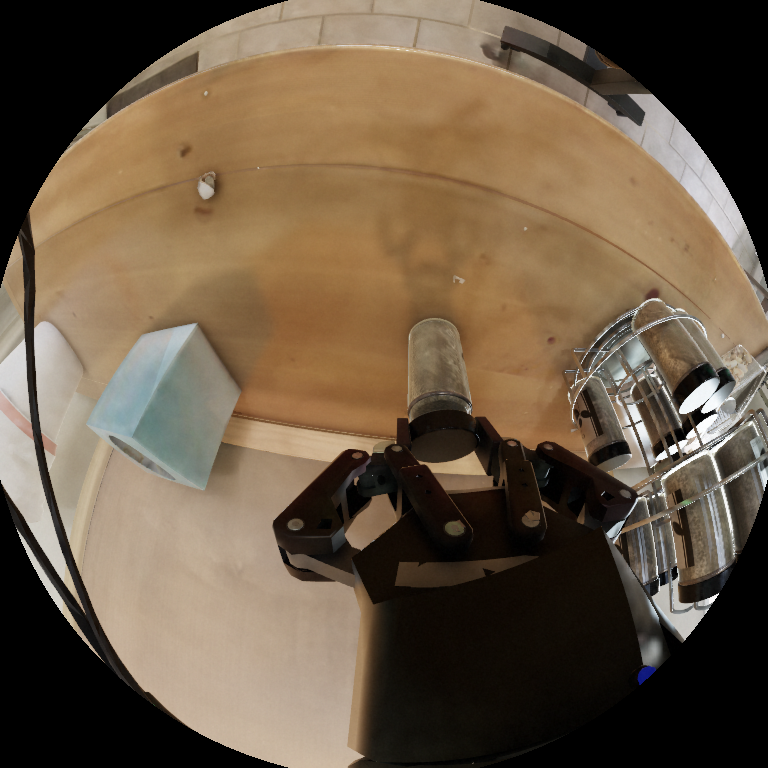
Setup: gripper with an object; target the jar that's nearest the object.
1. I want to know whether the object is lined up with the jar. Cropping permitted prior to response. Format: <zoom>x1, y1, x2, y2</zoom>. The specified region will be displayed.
<zoom>380, 370, 500, 490</zoom>
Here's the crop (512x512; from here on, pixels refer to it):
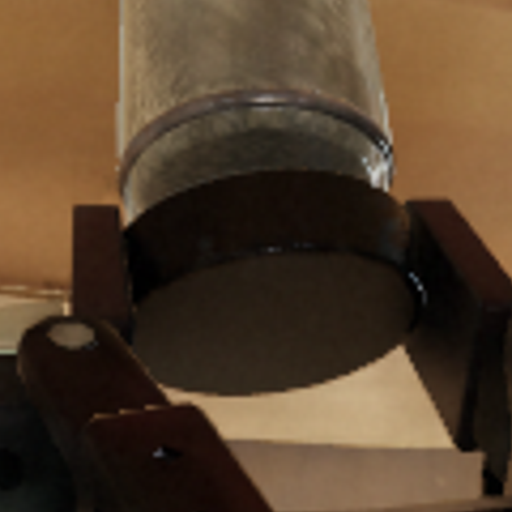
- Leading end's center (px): (260, 256)
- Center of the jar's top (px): (260, 246)
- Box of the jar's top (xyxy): [127, 169, 393, 309]
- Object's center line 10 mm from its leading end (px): (268, 317)
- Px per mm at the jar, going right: 6.7
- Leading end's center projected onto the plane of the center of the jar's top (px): (259, 236)
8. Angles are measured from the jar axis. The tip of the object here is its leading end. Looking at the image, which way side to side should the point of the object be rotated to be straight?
Right
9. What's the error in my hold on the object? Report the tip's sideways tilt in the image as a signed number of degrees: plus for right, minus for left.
-4°
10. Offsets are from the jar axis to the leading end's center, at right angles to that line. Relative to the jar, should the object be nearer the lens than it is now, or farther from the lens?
Farther
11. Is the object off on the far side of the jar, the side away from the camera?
No
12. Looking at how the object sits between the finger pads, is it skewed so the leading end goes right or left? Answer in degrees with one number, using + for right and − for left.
-1
